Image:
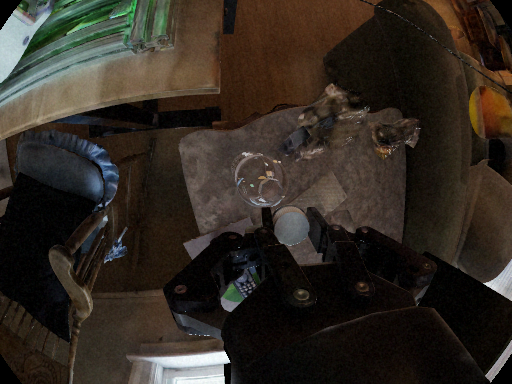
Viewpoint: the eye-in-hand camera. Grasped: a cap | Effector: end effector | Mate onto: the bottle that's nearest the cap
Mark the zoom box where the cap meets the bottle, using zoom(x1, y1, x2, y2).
zoom(220, 120, 330, 230)
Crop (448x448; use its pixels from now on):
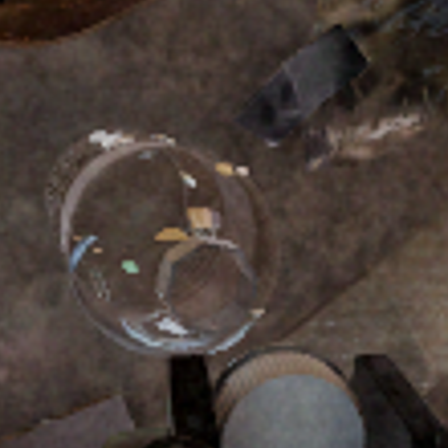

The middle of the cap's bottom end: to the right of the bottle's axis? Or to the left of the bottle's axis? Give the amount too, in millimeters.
2.7 mm right

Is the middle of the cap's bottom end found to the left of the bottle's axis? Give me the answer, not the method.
No

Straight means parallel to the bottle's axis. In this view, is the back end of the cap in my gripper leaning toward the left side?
Yes

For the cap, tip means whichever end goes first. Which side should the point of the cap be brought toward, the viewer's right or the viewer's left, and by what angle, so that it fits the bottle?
The viewer's left, 8°
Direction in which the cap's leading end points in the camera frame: [-0.02, -0.19, 0.98]

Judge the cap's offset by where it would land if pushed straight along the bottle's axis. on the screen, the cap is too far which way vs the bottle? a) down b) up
a

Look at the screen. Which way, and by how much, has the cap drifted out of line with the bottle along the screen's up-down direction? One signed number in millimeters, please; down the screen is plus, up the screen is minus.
+15.1 mm
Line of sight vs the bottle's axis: 19°
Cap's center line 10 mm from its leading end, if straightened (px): [295, 435]
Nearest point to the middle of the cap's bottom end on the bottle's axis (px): [269, 345]
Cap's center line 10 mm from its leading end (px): [288, 433]
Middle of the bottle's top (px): [212, 289]
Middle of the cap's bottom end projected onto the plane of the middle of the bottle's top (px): [221, 347]

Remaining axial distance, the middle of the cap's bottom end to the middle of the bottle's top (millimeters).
Can't tell exactly from this far: roughly 38 to 60 mm. A closer look would settle it.
